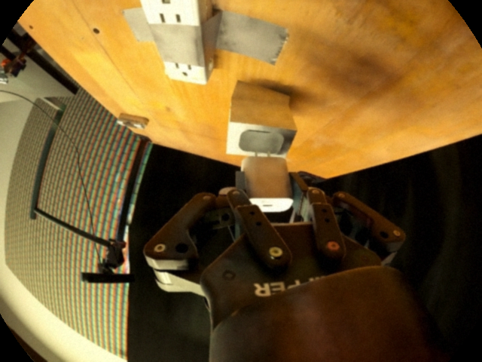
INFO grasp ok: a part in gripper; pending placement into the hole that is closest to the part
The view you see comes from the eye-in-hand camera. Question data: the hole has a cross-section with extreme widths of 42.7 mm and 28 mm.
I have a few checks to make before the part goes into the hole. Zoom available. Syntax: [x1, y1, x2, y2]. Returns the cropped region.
[200, 100, 340, 240]
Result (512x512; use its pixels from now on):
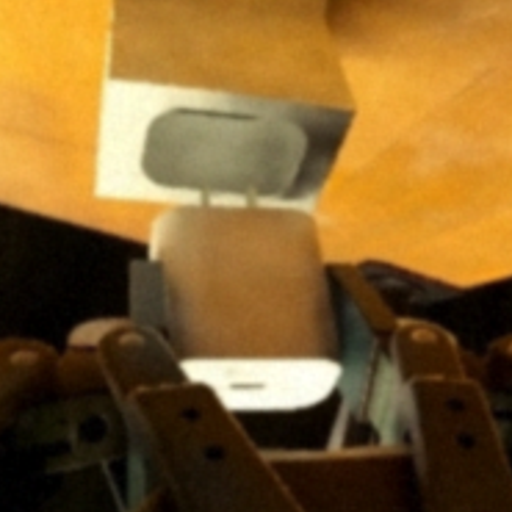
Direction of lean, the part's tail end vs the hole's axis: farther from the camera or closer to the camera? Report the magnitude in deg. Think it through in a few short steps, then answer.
If it were straight, the part would be seen about 45° from end-on
It's seen about 50° from end-on
Its tail end leans 50 - 45 = 5° farther from the camera, so its leading end points closer to the camera
Answer: Farther, 5°
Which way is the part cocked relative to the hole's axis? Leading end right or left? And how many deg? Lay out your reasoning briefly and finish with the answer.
Leading end at (227, 190)
50 mm back along its center line: (244, 357)
If it were straight, that would be at (243, 347)
The difference has a component of 0.1 px left
At about 4.36 px/mm, that's 0.1 / 4.36 = 0.0 mm
Its tail end leans asin(0.0 / 50) = 0° that way
Answer: 0°
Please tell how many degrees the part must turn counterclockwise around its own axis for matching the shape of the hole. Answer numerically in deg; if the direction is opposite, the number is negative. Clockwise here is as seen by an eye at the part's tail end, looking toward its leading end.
-4
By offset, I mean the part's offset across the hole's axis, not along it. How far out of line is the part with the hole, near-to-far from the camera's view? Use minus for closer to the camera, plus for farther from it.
+9.2 mm
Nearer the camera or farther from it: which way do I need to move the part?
Nearer the camera.
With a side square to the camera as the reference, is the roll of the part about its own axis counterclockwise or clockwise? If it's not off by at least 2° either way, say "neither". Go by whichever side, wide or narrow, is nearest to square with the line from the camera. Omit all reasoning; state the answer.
Clockwise
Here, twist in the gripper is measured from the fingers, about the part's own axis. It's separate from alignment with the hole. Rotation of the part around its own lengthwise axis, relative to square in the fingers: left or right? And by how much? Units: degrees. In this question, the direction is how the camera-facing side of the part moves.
Right, 1°
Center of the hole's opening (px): (223, 155)
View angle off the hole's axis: 42°
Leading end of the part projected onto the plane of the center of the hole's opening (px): (225, 179)
